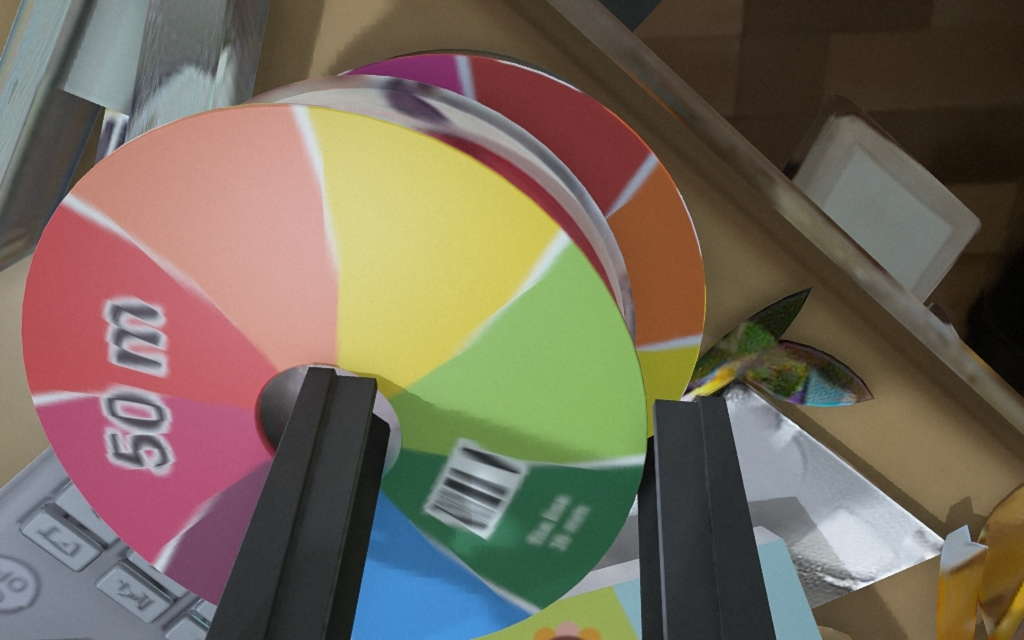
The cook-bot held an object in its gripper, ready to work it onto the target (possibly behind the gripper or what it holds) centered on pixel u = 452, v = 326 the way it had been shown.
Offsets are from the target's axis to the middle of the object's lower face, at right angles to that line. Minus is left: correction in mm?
15.6 mm
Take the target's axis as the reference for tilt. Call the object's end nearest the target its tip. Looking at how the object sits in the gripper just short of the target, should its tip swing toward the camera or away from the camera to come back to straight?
Its tip should swing 5° away from the camera.
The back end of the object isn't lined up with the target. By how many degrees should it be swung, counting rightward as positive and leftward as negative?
+6°
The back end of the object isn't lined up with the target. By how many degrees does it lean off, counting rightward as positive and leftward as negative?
-6°
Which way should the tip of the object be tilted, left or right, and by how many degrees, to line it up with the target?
Left, 6 degrees
